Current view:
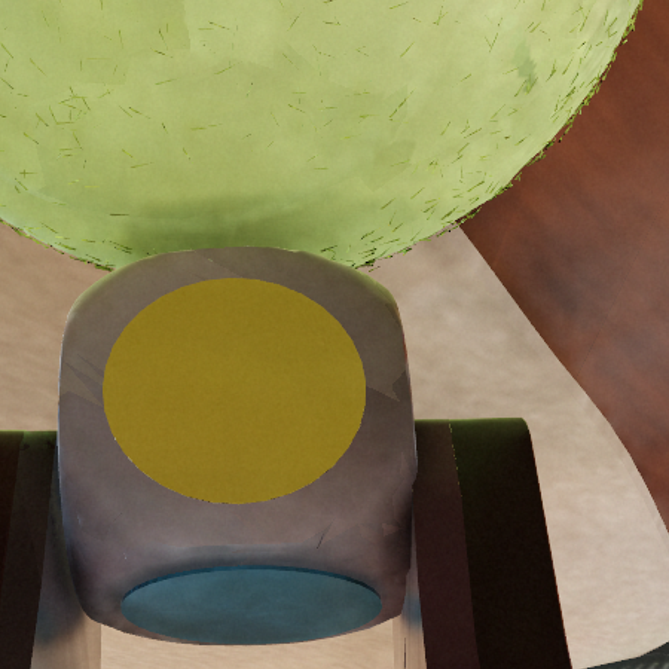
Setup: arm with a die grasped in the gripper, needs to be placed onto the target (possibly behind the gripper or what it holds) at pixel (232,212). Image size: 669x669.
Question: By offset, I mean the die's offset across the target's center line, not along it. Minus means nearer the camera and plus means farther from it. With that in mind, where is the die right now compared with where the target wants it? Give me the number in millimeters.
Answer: +4 mm

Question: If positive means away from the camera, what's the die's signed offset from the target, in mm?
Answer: +4 mm
